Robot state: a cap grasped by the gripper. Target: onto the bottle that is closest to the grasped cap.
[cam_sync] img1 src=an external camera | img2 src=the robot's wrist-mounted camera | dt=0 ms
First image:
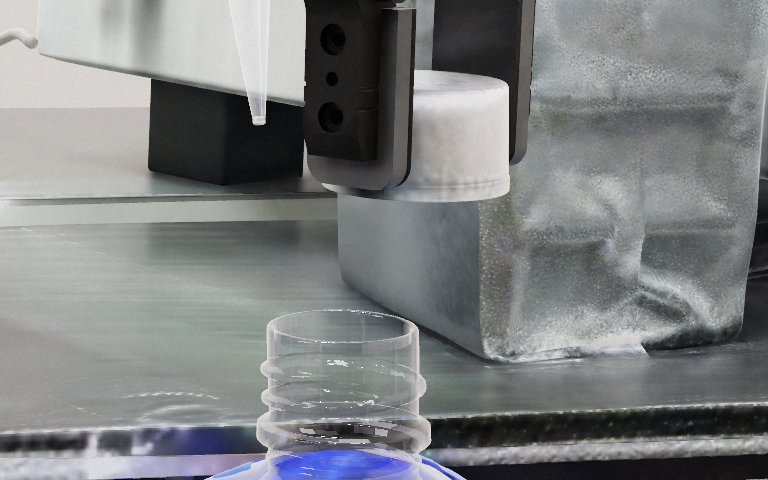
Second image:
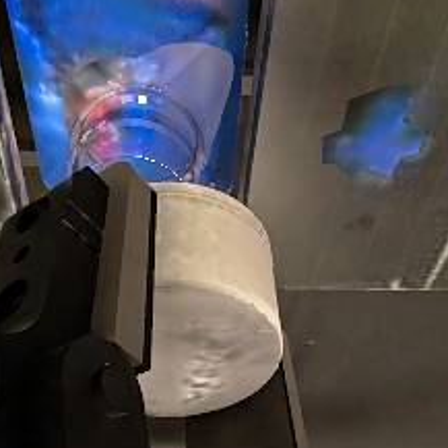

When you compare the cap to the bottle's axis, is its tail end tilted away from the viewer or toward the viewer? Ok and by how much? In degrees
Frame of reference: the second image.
1° away
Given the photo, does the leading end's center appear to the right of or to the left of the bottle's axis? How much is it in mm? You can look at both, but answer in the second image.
8.5 mm right
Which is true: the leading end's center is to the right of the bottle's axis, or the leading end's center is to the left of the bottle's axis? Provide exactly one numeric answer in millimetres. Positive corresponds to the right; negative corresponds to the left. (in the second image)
8.5
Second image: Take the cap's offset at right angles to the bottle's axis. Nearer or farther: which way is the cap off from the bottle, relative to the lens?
Nearer
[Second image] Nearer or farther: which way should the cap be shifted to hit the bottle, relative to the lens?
Farther
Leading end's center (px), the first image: (415, 187)
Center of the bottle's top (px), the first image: (343, 325)
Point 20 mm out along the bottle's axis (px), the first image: (346, 235)
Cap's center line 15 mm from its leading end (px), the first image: (417, 118)
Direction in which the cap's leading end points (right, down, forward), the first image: [-0.03, 0.98, 0.18]
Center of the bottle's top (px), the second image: (132, 210)
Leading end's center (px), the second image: (168, 264)
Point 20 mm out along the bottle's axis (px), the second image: (129, 265)
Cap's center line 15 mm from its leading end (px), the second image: (169, 323)
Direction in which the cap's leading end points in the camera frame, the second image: [-0.03, -0.73, 0.68]
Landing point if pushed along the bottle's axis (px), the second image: (167, 170)
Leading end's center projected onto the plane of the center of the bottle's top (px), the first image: (409, 332)
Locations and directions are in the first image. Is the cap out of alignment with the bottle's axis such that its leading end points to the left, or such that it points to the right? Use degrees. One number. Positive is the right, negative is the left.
1
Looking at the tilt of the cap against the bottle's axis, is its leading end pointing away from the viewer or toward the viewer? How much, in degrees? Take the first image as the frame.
0°
